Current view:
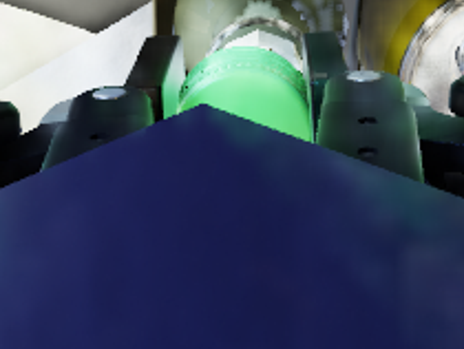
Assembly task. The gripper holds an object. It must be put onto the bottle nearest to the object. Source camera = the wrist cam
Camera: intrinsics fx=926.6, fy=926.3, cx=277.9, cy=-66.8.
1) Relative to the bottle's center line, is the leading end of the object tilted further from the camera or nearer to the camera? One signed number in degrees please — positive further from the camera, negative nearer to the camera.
0
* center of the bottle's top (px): [260, 93]
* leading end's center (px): [244, 110]
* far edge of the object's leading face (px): [243, 175]
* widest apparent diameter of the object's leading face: 134 px
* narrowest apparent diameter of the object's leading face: 130 px
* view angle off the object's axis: 17°
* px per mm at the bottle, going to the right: 4.9
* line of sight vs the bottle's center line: 16°
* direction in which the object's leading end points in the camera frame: [-0.03, -0.11, 0.99]
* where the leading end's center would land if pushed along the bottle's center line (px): [245, 91]
